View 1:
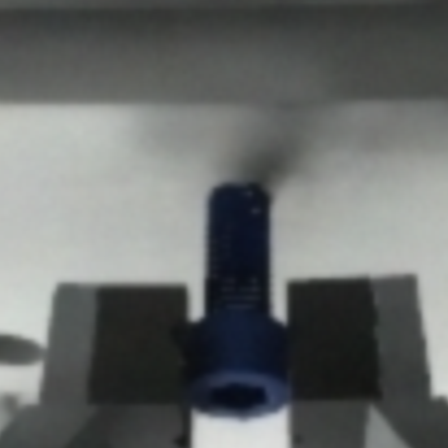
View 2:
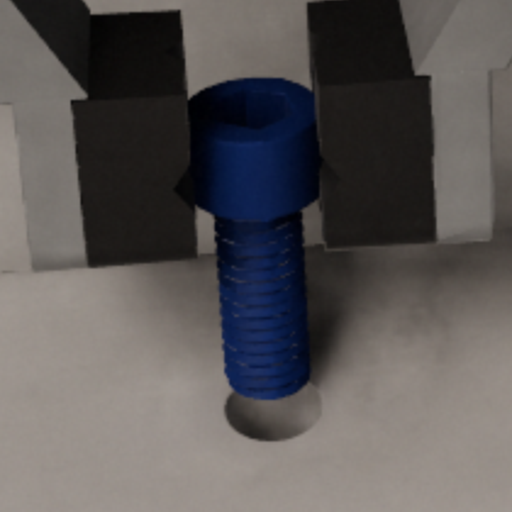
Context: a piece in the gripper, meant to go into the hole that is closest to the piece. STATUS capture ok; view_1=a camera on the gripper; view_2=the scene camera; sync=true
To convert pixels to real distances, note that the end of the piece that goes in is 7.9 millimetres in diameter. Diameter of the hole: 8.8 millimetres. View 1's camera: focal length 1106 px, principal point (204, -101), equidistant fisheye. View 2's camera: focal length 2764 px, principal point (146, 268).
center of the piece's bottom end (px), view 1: (238, 200)
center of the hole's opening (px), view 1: (241, 199)
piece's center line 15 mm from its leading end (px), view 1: (238, 301)
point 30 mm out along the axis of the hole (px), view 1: (237, 423)
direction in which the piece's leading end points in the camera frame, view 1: [0.02, -0.60, 0.80]
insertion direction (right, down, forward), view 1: [0.03, -0.72, 0.69]
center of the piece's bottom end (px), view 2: (268, 375)
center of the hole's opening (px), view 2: (273, 406)
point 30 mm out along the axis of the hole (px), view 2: (250, 147)
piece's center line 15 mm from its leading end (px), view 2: (259, 235)
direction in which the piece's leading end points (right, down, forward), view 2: [0.07, 0.85, 0.51]
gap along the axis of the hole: 2 mm
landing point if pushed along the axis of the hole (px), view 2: (269, 387)
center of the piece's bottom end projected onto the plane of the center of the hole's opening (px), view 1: (238, 190)
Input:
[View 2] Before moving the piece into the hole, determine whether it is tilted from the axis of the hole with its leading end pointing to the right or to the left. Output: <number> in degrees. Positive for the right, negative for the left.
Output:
-1
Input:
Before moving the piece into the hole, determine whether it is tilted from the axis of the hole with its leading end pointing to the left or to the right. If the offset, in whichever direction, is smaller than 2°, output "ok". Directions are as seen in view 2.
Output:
ok
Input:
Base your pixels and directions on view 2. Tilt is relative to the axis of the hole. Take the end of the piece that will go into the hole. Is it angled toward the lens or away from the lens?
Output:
Toward the lens
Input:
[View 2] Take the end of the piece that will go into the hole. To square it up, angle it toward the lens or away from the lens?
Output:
Away from the lens
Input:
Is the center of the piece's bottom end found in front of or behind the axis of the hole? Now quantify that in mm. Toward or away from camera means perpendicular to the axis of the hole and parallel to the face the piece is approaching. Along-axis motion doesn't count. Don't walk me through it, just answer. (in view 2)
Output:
behind, 3 mm
